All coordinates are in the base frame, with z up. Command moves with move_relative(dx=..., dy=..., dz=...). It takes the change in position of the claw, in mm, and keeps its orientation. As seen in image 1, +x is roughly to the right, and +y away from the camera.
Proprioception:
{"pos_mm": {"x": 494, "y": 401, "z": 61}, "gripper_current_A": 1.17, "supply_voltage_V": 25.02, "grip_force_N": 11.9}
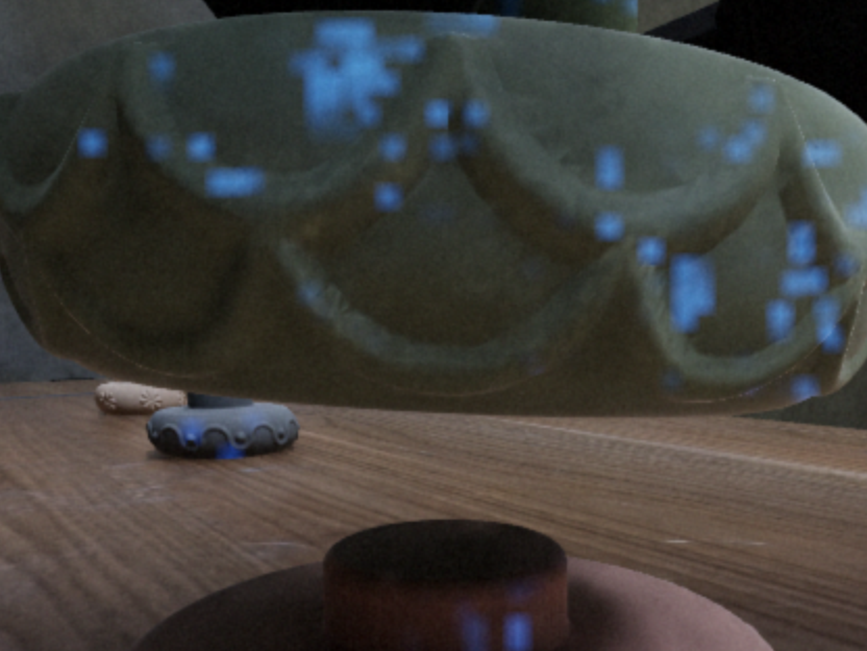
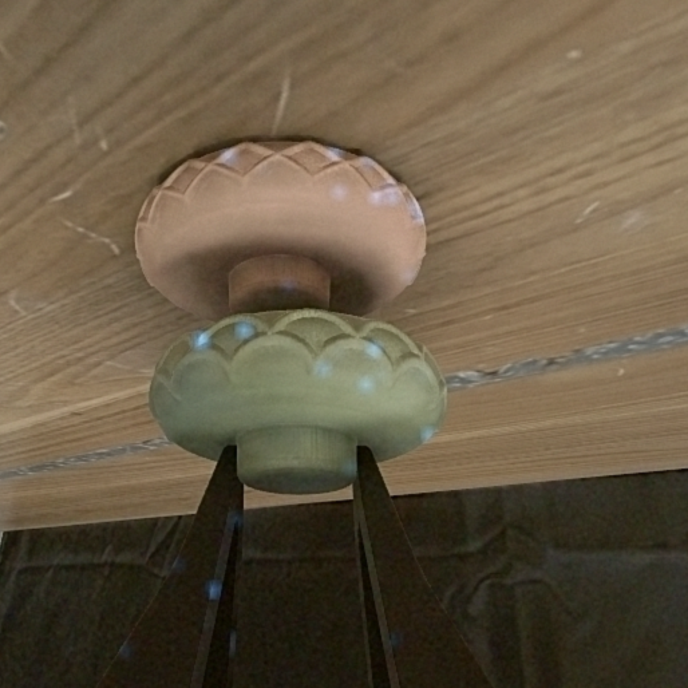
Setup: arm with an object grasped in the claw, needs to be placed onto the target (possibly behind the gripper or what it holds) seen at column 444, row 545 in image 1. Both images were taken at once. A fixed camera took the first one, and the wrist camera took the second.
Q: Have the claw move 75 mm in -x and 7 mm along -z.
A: move_relative(dx=-75, dy=0, dz=-7)
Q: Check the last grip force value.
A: 11.9 N
